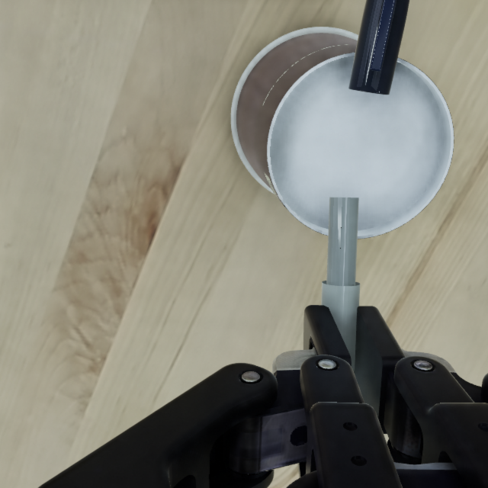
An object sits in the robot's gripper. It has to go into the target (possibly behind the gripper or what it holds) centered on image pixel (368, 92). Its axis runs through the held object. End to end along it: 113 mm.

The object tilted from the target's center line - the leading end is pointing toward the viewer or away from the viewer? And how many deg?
away, 11 degrees
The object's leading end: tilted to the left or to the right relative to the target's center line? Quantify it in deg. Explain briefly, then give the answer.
Leading end at (344, 197)
30 mm back along its center line: (340, 293)
If it were straight, that would be at (325, 286)
The difference has a component of 15.8 px to the right
At about 3.18 px/mm, that's 15.8 / 3.18 = 5.0 mm
Its rear end leans asin(5.0 / 30) = 10° that way, so its leading end points to the left
Answer: left, 10 degrees
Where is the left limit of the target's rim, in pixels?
(351, 89)
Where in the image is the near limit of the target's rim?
(368, 92)
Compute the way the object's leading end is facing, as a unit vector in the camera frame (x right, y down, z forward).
[0.02, -1.00, -0.09]
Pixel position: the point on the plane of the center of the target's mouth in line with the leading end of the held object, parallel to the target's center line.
(366, 92)
